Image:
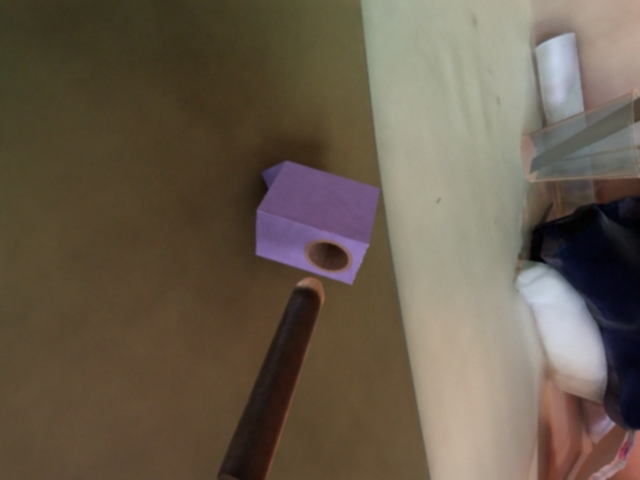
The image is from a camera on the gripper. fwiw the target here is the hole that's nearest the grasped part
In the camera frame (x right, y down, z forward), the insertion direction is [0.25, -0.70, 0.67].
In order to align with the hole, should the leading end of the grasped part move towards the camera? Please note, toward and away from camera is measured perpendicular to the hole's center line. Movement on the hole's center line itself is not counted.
no
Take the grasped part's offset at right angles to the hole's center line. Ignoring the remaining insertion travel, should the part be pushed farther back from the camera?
Yes.
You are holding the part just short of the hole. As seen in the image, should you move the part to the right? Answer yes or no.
Yes
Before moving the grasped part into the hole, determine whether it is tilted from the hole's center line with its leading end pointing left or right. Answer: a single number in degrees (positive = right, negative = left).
1
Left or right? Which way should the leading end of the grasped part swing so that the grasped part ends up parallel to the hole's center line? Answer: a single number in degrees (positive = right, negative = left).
-1
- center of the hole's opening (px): [328, 257]
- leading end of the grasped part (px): [312, 283]
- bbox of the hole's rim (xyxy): [308, 242, 348, 270]
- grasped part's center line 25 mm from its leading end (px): [289, 346]
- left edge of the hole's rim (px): [308, 250]
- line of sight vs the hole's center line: 50°
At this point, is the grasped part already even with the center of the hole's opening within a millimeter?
no
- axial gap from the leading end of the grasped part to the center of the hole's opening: 18.9 mm
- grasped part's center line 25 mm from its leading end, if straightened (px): [290, 347]
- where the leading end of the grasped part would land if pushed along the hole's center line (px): [324, 246]
